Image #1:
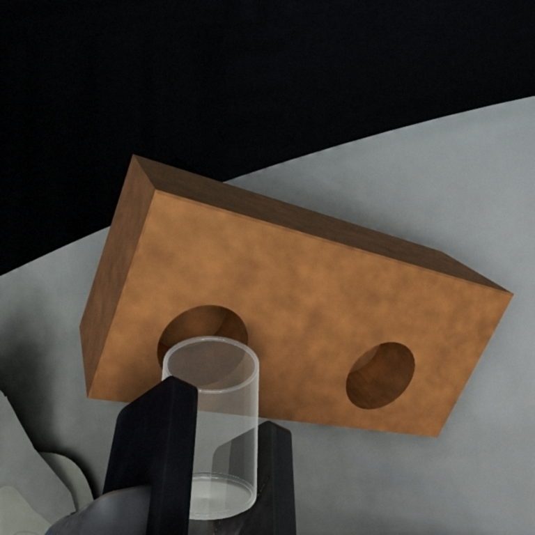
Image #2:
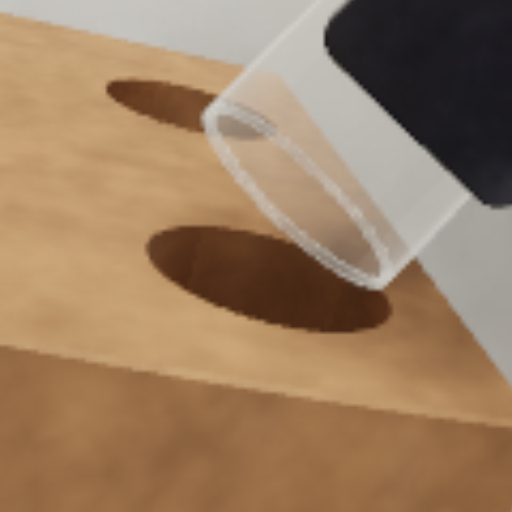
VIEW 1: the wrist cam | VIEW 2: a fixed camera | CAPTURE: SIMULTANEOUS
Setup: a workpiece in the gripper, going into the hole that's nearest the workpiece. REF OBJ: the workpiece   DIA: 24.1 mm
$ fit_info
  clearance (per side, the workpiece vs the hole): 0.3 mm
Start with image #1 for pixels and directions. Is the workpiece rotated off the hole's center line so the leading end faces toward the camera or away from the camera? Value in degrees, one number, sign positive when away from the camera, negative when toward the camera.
-16
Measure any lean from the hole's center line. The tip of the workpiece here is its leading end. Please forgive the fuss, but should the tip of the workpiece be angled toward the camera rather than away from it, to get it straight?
No
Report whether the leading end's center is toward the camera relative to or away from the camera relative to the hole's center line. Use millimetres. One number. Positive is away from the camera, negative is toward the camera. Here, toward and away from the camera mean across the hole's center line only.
0.3
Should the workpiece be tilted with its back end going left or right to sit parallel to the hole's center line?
Right
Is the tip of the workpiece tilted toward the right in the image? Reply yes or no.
yes
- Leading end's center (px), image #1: (211, 364)
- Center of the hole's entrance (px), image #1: (203, 346)
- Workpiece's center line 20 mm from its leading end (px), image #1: (207, 438)
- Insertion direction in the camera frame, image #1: [-0.34, -0.38, 0.86]
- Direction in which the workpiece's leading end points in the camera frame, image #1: [-0.03, -0.71, 0.70]
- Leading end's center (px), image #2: (296, 197)
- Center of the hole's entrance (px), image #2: (269, 276)
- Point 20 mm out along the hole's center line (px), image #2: (324, 81)
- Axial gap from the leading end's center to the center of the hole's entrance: 8.4 mm
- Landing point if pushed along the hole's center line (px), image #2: (273, 276)
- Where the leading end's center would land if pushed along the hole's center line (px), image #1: (203, 348)
